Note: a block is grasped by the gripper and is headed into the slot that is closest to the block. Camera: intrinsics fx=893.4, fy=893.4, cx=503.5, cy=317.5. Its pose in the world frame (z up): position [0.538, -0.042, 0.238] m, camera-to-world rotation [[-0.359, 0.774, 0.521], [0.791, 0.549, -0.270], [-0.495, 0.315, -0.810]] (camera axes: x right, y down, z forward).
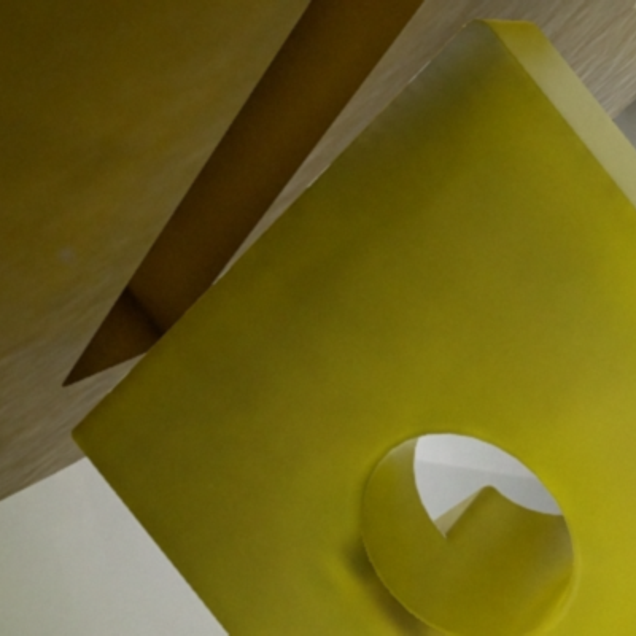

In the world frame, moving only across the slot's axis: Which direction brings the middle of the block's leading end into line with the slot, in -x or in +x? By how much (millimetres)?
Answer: +x, 1.9 mm
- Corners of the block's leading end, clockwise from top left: (476, 10), (532, 14), (149, 393), (64, 436)

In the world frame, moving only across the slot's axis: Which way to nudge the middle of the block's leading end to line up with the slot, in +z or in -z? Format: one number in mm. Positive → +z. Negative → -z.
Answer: -1.6

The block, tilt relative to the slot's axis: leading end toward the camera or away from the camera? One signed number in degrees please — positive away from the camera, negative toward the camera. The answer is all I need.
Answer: -4

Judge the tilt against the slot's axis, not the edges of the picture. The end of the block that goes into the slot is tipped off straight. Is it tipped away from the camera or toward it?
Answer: toward
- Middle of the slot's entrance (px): (233, 198)
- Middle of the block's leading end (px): (275, 246)
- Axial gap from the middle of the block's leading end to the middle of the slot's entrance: 5.8 mm

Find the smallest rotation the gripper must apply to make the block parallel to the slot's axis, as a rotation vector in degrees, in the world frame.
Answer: [3, -1, 2]
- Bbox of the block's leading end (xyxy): [64, 10, 532, 436]

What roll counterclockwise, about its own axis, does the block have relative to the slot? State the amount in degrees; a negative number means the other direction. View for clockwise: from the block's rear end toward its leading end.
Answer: -9

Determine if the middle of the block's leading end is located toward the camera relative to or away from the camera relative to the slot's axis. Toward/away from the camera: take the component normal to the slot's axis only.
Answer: Toward

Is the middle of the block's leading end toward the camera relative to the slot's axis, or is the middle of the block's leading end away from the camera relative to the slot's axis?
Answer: Toward
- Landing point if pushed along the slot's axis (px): (229, 186)

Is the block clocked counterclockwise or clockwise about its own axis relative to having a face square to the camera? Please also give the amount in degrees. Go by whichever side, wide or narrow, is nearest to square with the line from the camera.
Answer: Counterclockwise, 35°

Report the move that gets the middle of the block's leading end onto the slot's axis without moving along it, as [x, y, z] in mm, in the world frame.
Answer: [1.9, -0.7, -1.6]
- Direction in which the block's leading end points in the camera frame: [-0.62, -0.78, 0.00]
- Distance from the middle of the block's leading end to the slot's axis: 2.6 mm
